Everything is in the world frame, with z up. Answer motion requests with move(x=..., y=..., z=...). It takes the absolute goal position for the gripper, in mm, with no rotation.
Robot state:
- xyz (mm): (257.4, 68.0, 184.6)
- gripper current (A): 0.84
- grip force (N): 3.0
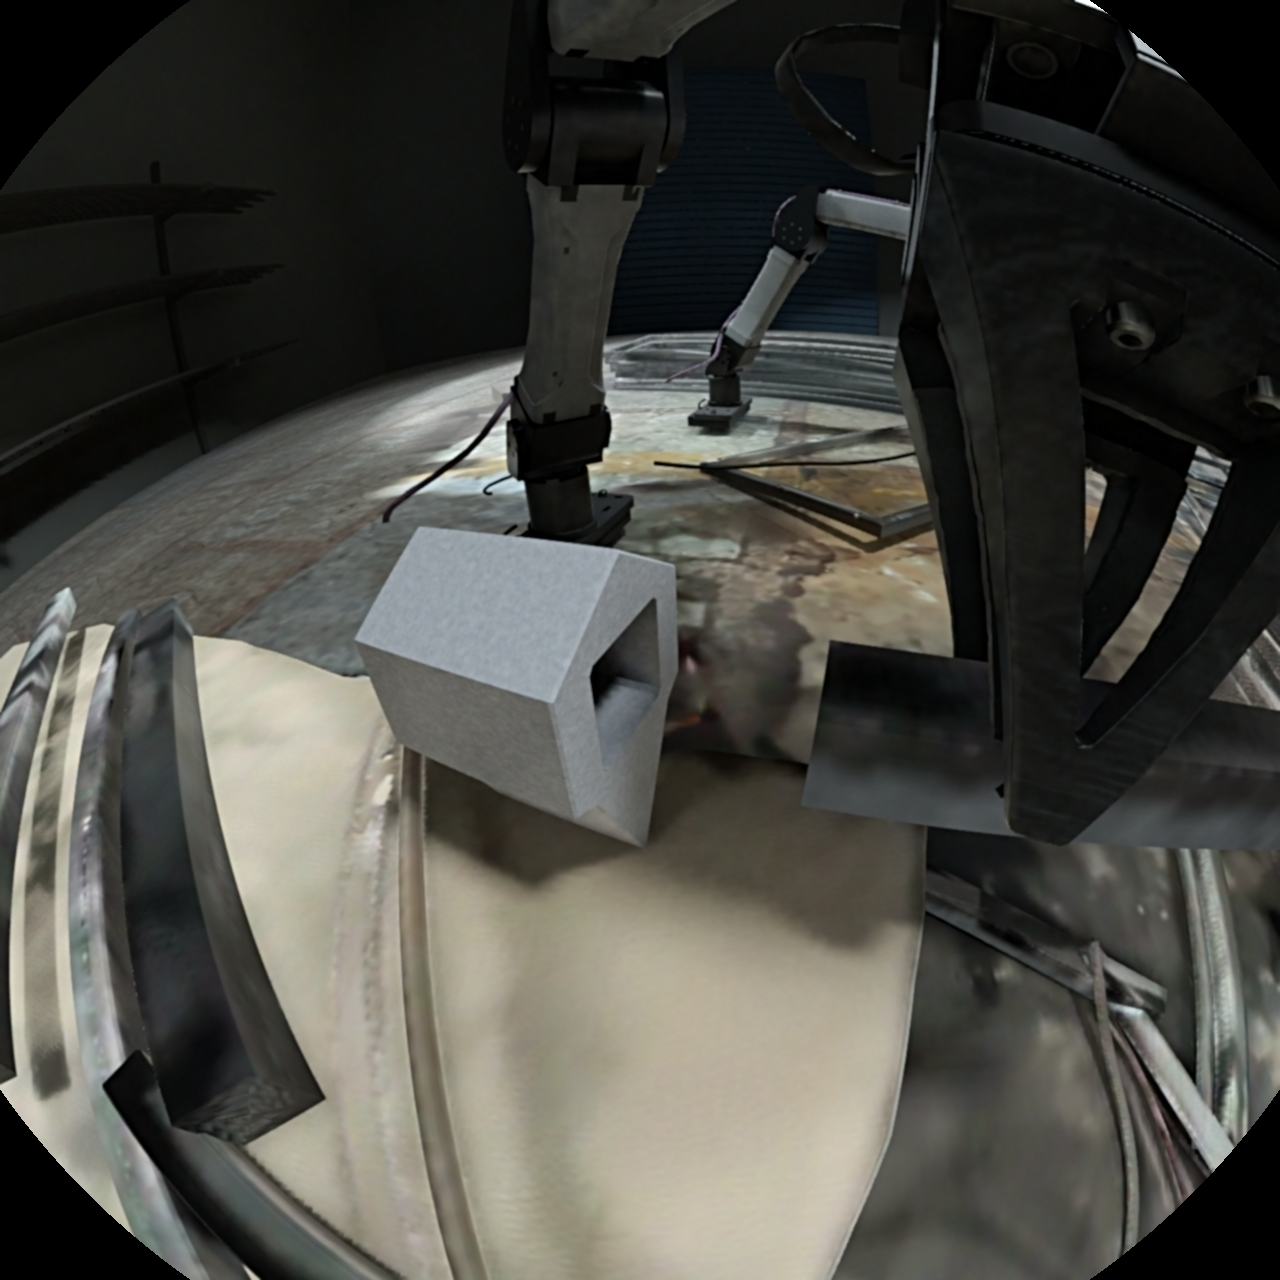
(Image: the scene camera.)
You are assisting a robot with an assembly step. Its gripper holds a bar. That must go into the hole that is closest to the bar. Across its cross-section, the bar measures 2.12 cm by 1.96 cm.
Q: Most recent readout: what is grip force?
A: 3.0 N
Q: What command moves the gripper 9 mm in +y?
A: move(x=257.4, y=77.0, z=184.6)
